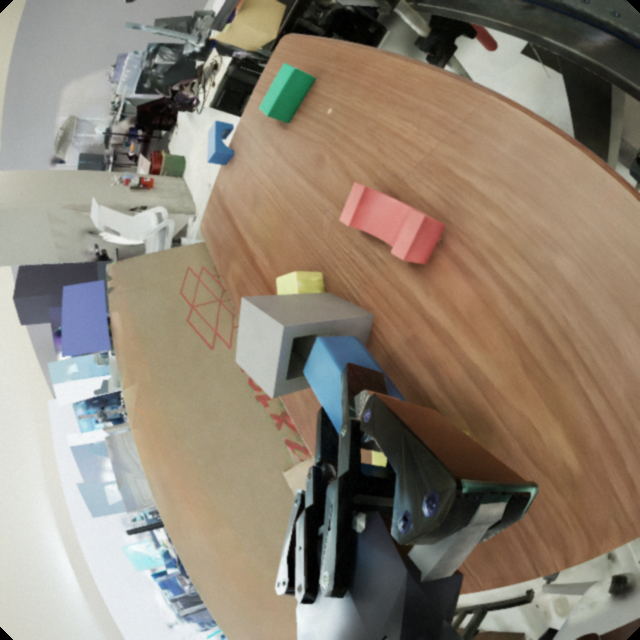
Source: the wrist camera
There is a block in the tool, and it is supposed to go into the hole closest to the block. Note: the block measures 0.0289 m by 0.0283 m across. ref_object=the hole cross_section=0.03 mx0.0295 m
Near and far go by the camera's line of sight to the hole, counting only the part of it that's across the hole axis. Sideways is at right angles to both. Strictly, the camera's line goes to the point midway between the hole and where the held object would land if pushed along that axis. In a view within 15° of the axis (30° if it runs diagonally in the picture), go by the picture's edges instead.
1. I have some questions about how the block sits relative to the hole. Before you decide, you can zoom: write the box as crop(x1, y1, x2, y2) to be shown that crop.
crop(260, 300, 380, 420)
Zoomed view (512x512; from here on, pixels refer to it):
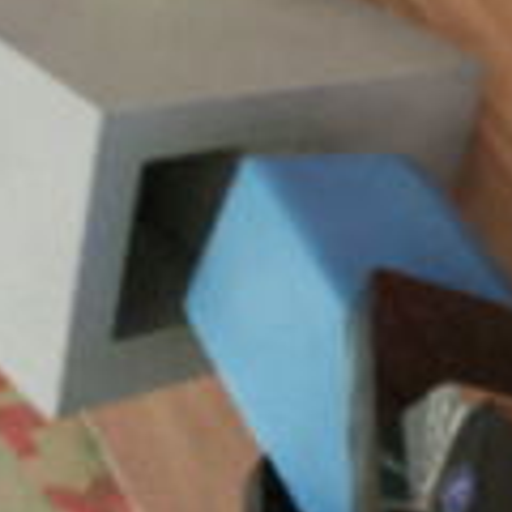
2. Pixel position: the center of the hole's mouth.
[206, 238]
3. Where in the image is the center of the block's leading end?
[295, 226]
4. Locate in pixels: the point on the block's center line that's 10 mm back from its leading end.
[327, 274]
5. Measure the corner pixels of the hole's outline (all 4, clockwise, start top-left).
[141, 161], [300, 135], [262, 303], [110, 343]
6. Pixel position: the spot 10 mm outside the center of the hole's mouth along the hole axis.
[250, 269]
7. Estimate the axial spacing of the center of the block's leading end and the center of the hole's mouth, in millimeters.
11.3 mm
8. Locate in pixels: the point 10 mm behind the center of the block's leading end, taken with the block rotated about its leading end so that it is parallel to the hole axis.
[343, 258]
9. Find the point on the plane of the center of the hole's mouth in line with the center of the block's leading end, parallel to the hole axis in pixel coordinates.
[244, 192]
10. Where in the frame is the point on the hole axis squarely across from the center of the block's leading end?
[256, 274]
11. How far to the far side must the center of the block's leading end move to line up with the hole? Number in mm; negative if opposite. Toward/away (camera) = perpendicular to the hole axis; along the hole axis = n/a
-1.1
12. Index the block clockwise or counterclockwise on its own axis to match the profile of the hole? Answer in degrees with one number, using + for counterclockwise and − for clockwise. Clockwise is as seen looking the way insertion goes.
0
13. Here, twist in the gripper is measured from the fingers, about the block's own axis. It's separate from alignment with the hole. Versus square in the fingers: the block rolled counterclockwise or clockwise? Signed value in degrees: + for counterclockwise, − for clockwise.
2
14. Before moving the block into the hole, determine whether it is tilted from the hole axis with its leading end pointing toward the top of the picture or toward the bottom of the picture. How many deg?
up, 18 deg
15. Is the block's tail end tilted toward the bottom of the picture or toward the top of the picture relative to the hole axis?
down
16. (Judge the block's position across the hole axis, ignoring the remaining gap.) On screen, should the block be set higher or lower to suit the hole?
lower
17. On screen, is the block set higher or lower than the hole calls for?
higher
